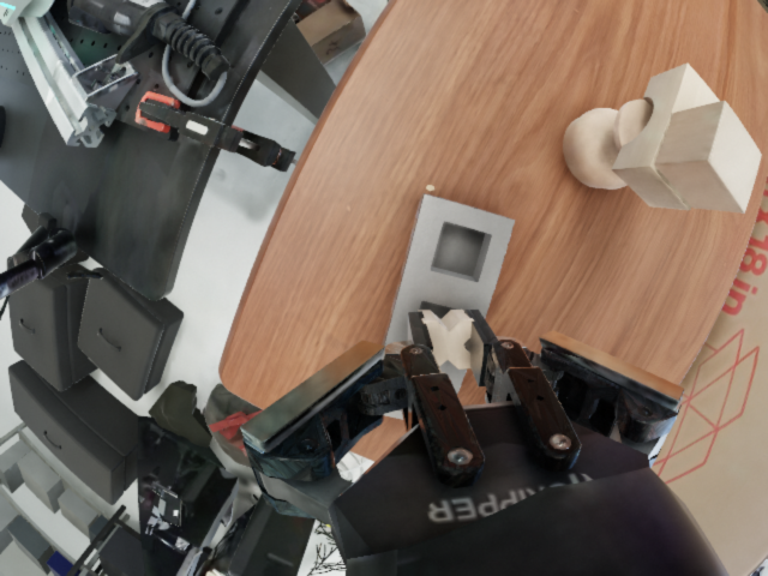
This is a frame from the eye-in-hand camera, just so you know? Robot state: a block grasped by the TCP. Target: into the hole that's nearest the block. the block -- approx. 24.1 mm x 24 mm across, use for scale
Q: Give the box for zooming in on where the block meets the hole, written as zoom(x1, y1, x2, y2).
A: zoom(370, 270, 500, 400)
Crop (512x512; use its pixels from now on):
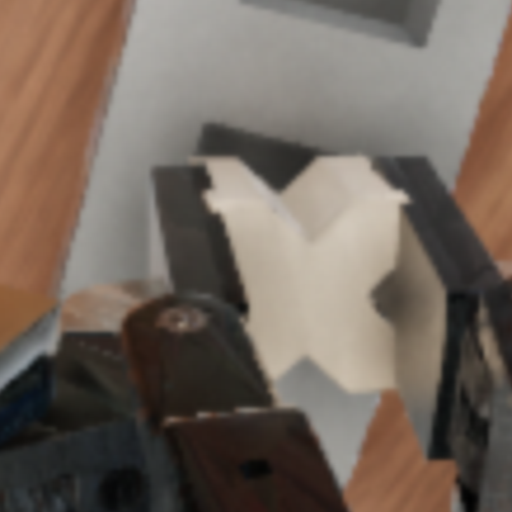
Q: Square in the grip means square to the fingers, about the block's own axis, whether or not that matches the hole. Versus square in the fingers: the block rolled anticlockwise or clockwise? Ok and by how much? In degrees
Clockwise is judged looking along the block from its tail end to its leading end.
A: 1° clockwise
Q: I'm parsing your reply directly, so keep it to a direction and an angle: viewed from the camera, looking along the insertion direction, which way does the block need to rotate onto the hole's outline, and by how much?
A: clockwise 15°
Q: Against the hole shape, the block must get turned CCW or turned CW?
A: CW
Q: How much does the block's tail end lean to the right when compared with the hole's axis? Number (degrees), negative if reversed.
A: 5
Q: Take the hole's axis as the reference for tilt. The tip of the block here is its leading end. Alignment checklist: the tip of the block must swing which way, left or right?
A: right
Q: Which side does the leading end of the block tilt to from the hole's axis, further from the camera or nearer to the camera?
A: further
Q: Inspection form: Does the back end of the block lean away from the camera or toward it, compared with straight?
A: The back end leans 5° toward the camera.
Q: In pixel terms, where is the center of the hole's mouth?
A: [269, 233]
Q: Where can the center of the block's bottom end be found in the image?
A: [275, 245]
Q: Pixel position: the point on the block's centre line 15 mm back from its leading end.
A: [293, 276]
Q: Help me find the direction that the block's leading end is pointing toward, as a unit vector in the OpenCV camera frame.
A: [0.00, -0.13, 0.99]
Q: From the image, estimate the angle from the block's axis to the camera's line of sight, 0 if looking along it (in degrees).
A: 17
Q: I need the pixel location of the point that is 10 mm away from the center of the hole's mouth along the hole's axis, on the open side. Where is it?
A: [276, 260]
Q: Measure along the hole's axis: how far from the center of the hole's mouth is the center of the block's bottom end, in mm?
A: 5.4 mm
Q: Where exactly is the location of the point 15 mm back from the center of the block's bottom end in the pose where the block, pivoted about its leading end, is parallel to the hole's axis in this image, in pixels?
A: [287, 288]
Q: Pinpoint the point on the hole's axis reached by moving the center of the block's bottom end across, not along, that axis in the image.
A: [273, 247]
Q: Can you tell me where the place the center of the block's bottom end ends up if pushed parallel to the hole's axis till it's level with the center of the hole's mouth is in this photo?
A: [271, 230]
